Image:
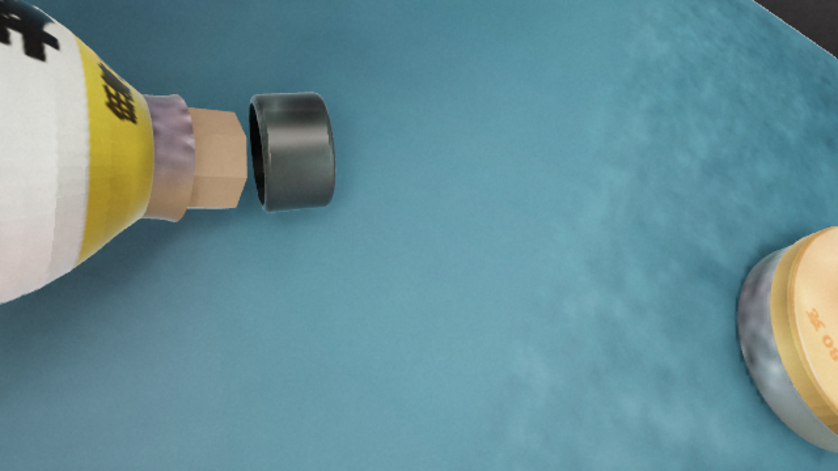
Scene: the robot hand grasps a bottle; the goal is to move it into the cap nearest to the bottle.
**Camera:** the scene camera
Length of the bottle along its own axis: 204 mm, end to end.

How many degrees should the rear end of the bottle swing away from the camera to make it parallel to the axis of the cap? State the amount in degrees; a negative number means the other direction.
18
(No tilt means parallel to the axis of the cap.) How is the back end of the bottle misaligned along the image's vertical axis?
Tilted up
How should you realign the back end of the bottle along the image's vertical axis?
Tilt it down
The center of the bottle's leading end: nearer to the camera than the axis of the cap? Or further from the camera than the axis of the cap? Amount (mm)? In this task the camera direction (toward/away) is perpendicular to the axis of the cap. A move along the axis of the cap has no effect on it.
Unclear from this view: probably between 12 mm nearer and 1 mm further. I'd look again from closer, or from another side.
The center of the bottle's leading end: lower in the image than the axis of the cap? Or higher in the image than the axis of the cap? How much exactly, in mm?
1 mm lower
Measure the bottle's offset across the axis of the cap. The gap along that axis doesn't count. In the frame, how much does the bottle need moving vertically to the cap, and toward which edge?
1 mm, toward the top edge
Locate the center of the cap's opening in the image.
(256, 155)
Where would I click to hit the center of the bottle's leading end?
(227, 161)
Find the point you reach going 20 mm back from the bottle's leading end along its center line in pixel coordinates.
(141, 157)
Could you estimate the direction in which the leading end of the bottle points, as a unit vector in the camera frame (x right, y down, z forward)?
[0.78, -0.02, 0.63]
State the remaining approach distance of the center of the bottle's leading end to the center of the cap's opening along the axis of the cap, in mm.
7 mm
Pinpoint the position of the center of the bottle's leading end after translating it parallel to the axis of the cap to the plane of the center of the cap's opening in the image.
(258, 159)
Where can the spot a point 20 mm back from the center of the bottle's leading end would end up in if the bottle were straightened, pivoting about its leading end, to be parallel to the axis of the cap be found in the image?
(139, 168)
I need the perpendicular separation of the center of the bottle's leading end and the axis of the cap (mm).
3
